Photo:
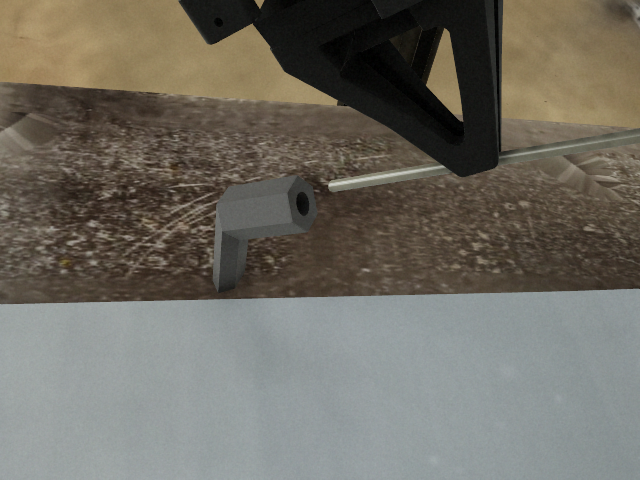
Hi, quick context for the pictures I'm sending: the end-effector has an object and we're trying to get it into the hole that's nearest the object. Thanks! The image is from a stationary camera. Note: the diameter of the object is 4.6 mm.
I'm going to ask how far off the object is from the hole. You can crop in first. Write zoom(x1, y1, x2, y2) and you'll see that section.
zoom(260, 100, 400, 240)
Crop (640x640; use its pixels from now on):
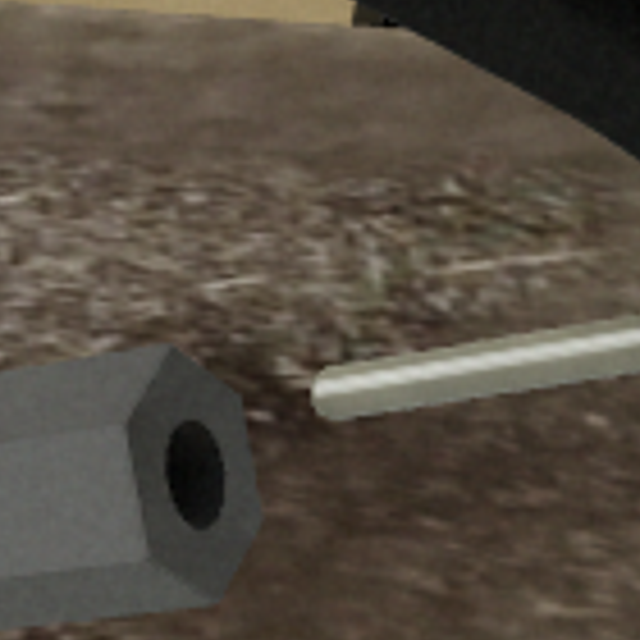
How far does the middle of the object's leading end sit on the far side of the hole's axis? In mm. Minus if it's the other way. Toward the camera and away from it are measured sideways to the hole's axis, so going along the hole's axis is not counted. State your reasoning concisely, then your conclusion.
Leading end at (320, 395), hole at (196, 474)
Gap along the axis ≈ 12.1 mm
Pushed straight in, it lands at (203, 413)
Its miss has a component of 15.5 px further from the camera
Scale that way ≈ 5.92 px/mm
Offset = 15.5 / 5.92 = 2.6 mm
Answer: 2.6
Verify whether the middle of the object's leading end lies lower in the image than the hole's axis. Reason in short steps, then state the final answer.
Leading end at (320, 395), hole at (196, 474)
Gap along the axis ≈ 12.1 mm
Pushed straight in, it lands at (203, 413)
Its miss has a component of 58.6 px toward the top of the picture
Scale that way ≈ 11.35 px/mm
Offset = 58.6 / 11.35 = 5.2 mm
Answer: no
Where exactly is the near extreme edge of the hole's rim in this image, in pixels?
(166, 479)
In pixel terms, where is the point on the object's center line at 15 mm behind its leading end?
(475, 370)
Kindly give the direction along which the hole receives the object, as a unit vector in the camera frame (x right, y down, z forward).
[-0.86, 0.09, 0.51]
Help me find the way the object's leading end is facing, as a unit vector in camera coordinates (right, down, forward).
[-0.86, 0.10, 0.50]
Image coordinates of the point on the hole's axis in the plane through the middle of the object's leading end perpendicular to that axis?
(314, 457)
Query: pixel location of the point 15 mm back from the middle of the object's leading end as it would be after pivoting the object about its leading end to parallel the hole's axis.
(474, 371)
